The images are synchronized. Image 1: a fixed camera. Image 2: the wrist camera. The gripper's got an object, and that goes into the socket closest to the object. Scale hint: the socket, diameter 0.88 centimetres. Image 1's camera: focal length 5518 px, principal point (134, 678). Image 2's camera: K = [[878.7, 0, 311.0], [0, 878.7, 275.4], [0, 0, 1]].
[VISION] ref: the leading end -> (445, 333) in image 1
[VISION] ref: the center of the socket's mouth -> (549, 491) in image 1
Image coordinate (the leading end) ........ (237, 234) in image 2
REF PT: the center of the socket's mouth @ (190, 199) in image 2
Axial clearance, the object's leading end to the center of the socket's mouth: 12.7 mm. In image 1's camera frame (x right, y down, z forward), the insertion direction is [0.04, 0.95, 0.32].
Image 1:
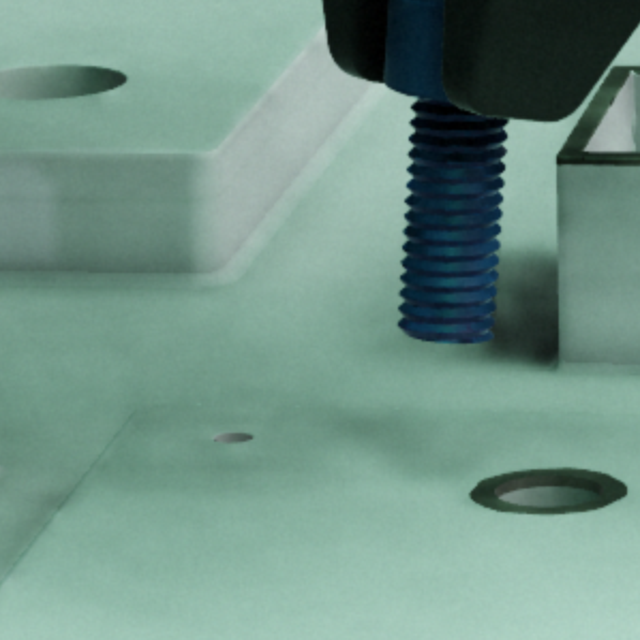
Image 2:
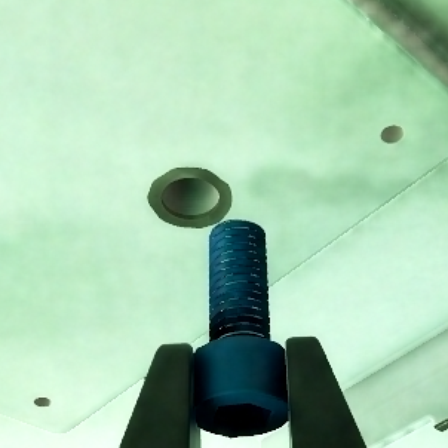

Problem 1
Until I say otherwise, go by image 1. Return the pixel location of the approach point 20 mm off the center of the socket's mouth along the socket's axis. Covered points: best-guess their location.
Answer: (545, 251)
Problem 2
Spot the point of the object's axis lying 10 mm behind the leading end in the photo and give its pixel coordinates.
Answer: (453, 212)
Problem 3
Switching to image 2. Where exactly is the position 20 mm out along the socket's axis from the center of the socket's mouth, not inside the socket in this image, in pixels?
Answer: (189, 301)
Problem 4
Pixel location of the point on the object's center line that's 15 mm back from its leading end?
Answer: (239, 326)
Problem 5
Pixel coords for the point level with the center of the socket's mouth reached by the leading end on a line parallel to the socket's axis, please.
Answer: (234, 172)
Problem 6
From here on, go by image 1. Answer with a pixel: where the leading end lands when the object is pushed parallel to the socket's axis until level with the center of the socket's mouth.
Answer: (448, 483)
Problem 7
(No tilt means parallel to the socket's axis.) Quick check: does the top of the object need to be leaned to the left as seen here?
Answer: Yes.
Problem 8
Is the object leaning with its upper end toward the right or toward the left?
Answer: Its upper end is leaning toward the right.
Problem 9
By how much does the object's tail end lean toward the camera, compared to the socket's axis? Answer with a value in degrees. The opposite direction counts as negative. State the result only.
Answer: -2
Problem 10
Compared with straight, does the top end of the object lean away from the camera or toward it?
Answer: away
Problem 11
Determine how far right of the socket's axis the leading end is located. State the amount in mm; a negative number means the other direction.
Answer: -8.1
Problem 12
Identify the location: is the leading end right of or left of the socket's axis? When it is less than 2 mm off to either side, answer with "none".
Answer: left
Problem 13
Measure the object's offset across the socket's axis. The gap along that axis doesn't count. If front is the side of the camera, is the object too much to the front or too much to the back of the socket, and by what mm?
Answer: Too much to the back, 2.8 mm.
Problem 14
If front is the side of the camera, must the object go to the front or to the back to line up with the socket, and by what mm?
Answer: To the front, 2.8 mm.
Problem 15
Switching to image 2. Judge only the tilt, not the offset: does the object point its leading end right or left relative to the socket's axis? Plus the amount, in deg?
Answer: 1 degree right
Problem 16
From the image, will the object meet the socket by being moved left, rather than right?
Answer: Yes
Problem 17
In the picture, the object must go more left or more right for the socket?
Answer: More left
